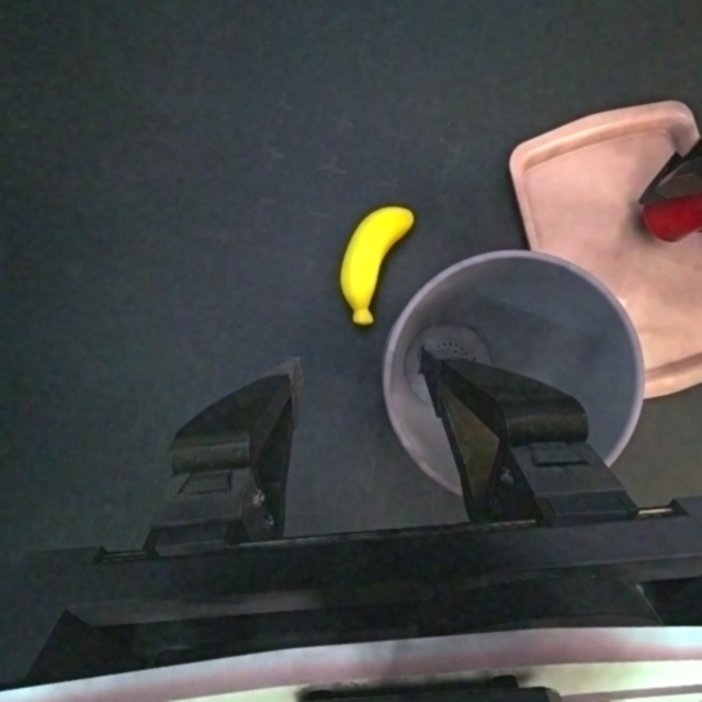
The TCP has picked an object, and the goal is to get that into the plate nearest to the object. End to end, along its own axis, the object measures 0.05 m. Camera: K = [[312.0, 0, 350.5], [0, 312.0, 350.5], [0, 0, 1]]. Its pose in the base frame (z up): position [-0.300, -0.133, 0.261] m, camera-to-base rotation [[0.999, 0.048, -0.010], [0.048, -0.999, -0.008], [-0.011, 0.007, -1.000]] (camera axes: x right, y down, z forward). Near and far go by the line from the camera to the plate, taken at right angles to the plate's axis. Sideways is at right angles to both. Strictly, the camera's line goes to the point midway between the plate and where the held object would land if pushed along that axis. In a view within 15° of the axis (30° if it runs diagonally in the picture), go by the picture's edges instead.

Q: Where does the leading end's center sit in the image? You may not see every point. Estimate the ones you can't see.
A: x=666, y=215
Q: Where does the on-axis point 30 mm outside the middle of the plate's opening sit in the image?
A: x=674, y=239
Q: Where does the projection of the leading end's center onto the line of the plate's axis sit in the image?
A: x=642, y=250
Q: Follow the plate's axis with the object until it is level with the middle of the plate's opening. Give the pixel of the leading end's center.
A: x=658, y=219
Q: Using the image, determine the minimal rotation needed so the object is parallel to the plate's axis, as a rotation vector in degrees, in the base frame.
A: [6, -3, 0]
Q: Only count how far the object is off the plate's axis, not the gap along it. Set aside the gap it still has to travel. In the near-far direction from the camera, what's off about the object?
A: It's too far from the camera.
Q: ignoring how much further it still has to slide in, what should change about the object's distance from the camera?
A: make it closer
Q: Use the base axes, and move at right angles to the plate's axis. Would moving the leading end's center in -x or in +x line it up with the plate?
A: -x
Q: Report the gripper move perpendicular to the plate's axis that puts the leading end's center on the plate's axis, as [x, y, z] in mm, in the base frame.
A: [-16.3, -26.9, 0.0]
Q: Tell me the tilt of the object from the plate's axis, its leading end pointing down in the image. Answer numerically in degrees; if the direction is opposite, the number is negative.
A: +4
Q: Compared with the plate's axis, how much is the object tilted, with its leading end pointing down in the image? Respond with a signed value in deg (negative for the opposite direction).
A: +4
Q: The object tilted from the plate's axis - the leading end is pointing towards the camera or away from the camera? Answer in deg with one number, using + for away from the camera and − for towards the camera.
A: -5
